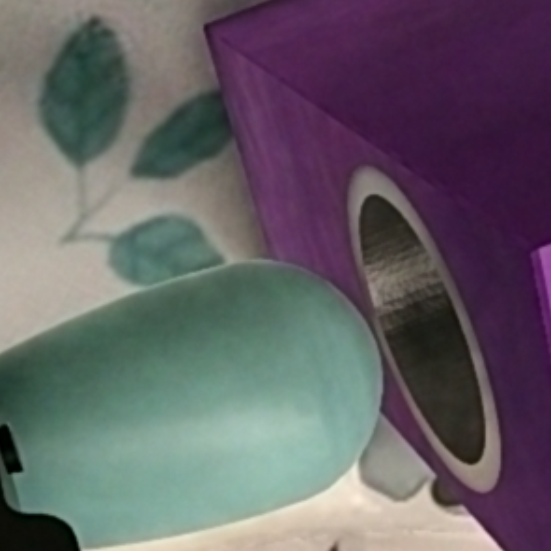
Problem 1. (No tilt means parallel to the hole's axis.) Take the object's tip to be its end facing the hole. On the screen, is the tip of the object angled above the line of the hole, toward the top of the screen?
No
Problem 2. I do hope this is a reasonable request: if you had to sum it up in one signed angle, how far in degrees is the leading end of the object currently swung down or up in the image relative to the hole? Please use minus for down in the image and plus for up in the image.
-5°
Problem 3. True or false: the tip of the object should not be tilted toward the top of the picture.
False
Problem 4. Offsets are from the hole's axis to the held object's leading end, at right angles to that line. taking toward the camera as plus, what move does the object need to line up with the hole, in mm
-2.1 mm
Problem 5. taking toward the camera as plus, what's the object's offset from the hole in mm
+2.1 mm
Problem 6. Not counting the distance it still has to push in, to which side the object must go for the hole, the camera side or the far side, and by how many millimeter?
To the far side, 2.1 mm.
